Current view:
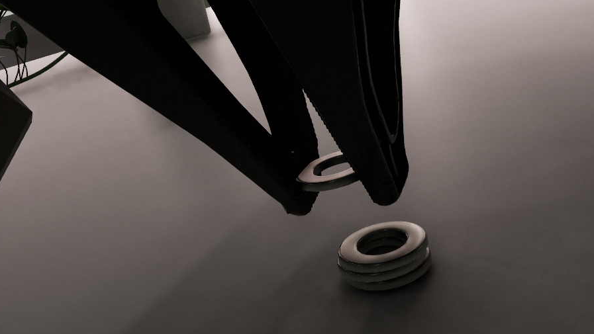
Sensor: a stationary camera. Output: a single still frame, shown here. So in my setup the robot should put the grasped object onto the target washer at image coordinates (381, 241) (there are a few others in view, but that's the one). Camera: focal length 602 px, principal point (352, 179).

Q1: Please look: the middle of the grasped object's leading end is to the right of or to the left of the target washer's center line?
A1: Left

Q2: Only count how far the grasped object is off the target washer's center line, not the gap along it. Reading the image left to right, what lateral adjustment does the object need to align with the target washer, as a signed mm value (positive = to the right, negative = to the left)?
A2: +5.6 mm

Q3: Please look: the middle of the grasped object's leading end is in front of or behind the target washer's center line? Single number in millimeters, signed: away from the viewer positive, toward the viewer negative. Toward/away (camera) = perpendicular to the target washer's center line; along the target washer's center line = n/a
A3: 12.1

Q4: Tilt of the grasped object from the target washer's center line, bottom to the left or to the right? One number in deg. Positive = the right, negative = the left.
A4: 3

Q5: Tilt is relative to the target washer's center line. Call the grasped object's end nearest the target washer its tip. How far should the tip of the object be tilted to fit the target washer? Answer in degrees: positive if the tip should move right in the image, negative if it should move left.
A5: -3°
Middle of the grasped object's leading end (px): (338, 172)
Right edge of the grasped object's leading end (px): (380, 159)
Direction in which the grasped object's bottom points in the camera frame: [0.28, 0.90, 0.34]

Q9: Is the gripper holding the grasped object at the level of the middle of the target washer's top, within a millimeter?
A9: No
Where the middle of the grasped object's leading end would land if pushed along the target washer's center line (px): (351, 224)
